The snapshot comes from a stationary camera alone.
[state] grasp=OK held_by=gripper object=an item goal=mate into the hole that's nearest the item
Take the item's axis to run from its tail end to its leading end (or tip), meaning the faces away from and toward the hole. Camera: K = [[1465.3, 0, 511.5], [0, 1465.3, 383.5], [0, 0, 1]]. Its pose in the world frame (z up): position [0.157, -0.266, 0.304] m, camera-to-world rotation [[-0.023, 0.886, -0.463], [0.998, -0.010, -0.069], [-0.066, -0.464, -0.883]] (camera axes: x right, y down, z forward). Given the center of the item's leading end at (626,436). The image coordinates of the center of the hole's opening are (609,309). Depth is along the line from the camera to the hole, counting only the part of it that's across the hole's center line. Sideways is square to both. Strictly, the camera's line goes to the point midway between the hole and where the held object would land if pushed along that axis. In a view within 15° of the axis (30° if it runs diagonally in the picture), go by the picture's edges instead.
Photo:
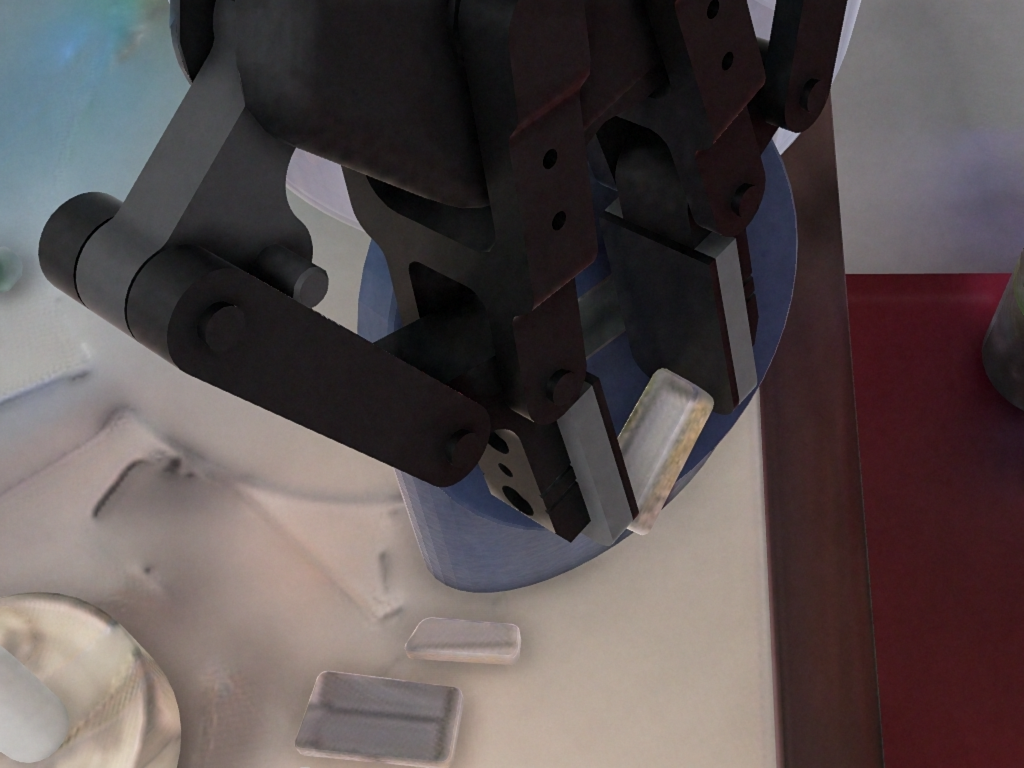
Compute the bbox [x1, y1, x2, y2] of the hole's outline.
[531, 236, 684, 382]
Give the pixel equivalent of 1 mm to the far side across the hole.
4.3
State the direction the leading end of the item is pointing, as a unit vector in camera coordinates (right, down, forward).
[-0.67, -0.32, 0.67]
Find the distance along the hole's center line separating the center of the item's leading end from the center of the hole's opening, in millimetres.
17.3 mm
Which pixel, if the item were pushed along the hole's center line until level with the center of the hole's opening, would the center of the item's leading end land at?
(571,399)
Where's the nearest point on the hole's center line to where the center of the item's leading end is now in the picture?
(667,341)
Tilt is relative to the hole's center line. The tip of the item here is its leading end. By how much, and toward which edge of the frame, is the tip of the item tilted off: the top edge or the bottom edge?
6.0° toward the bottom edge
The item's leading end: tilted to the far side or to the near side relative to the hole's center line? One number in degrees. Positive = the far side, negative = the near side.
-9.3
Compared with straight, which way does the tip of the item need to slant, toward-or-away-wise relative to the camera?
Away from the camera
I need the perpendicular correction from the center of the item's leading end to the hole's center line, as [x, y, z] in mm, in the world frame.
[-13.1, 7.1, 9.6]
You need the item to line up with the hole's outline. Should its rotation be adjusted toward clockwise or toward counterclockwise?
It should be adjusted toward clockwise.
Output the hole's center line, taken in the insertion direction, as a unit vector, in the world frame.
[-0.67, -0.56, -0.49]
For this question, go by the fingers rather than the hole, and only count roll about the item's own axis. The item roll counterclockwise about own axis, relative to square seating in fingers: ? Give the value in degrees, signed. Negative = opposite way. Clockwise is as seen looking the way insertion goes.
+26.5
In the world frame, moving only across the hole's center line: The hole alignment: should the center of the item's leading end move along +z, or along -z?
+z
